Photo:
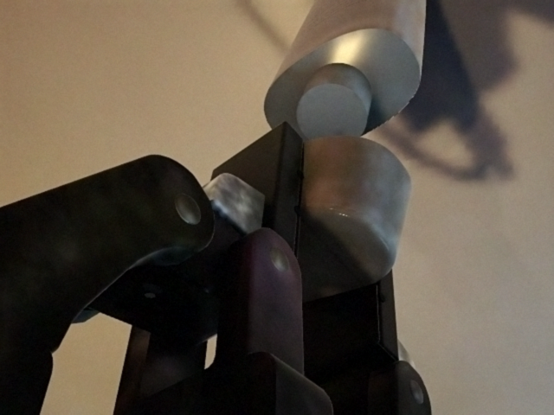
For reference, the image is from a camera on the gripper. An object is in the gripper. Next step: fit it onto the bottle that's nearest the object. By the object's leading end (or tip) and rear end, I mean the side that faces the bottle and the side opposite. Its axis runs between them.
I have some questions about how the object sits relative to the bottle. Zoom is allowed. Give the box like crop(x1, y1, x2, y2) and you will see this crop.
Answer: crop(180, 0, 460, 280)
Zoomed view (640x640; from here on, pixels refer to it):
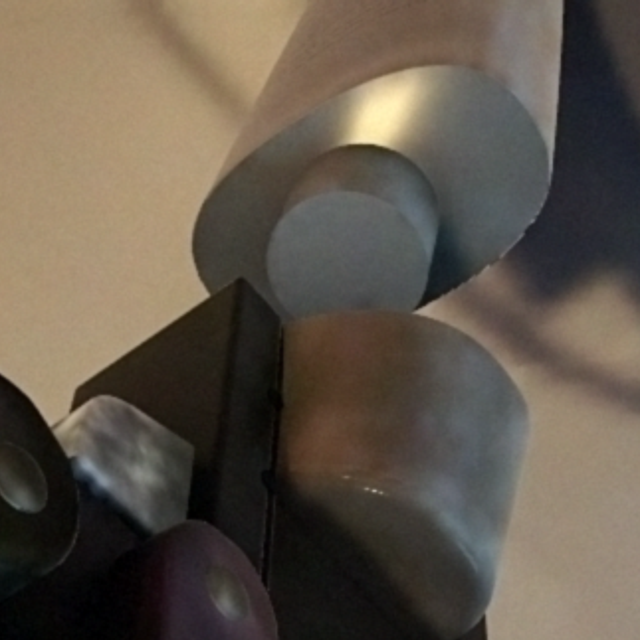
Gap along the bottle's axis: 2.5 cm
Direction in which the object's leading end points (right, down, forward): [0.29, -0.71, 0.64]
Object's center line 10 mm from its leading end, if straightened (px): (295, 499)
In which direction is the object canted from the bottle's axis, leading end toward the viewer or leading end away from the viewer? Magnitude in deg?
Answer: Toward, 13 degrees
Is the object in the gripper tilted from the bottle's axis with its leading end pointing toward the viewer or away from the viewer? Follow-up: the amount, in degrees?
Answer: Toward, 13 degrees
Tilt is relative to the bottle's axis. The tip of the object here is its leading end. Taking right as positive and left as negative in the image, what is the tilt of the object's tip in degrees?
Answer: 3°
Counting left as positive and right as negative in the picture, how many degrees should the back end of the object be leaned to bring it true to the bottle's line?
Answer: -3°
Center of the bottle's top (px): (346, 267)
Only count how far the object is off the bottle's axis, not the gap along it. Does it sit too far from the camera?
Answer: Yes.
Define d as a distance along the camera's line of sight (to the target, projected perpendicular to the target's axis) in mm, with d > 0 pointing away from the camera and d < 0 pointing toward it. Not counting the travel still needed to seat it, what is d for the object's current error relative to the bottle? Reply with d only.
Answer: 7
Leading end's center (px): (311, 441)
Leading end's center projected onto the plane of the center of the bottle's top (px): (346, 321)
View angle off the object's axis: 48 degrees
